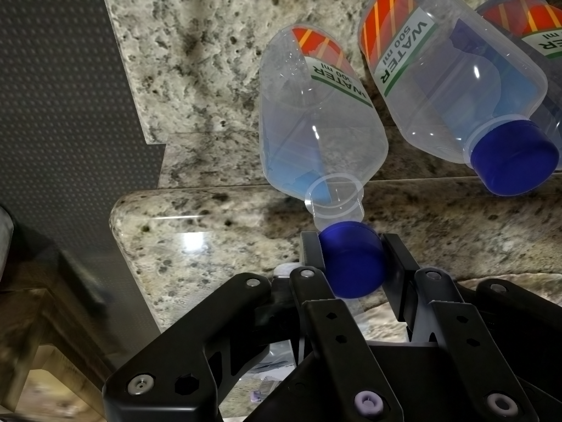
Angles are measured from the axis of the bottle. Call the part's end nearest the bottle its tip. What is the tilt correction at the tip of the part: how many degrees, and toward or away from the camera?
18° toward the camera
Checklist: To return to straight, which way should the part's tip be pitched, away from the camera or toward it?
The tip should be pitched 18° toward the camera.
